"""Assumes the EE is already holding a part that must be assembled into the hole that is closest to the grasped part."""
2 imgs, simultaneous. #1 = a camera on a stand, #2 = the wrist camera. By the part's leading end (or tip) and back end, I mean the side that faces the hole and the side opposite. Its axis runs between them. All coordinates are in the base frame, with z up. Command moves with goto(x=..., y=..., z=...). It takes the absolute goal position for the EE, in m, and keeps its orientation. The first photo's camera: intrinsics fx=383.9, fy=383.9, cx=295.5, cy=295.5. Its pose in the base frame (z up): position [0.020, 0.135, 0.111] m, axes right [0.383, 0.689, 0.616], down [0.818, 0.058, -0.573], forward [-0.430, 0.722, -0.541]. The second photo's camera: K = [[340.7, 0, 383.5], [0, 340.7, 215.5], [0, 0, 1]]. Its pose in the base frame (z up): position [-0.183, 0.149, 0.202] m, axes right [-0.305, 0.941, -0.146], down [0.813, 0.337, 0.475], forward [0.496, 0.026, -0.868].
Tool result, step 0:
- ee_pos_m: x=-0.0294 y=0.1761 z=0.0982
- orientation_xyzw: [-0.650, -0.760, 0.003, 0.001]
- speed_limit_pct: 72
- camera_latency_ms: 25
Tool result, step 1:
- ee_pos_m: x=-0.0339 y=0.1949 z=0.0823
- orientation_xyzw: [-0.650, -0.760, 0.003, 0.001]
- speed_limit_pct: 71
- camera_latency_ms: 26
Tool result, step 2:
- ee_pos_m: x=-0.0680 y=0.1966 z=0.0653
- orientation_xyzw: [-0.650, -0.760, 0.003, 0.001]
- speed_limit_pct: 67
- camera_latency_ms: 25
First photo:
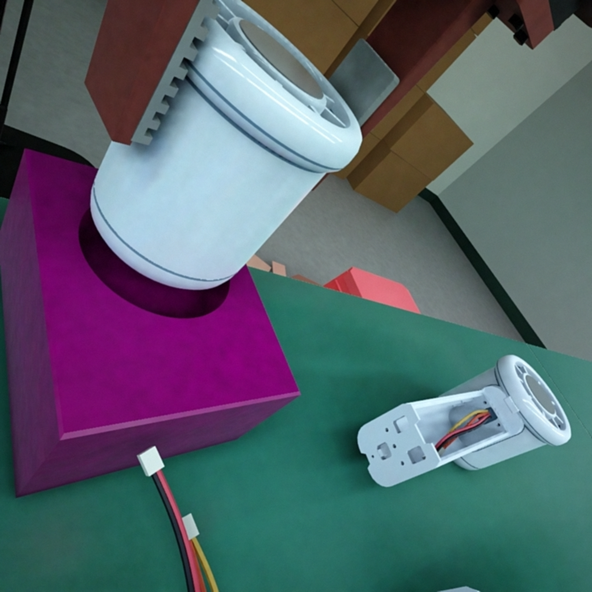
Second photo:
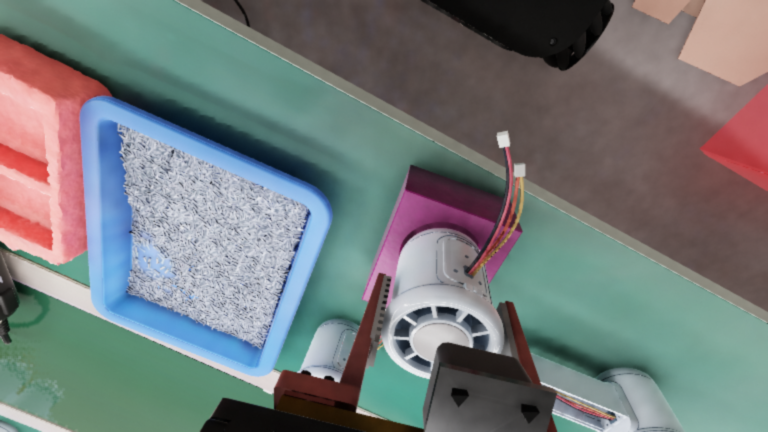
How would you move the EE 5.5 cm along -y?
goto(x=-0.0680, y=0.1416, z=0.0653)
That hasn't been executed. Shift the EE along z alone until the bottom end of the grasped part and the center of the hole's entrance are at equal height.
goto(x=-0.0680, y=0.1966, z=0.0584)
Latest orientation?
[-0.650, -0.760, 0.003, 0.001]
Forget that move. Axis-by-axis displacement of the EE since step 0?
x=-0.0386 y=0.0205 z=-0.0329
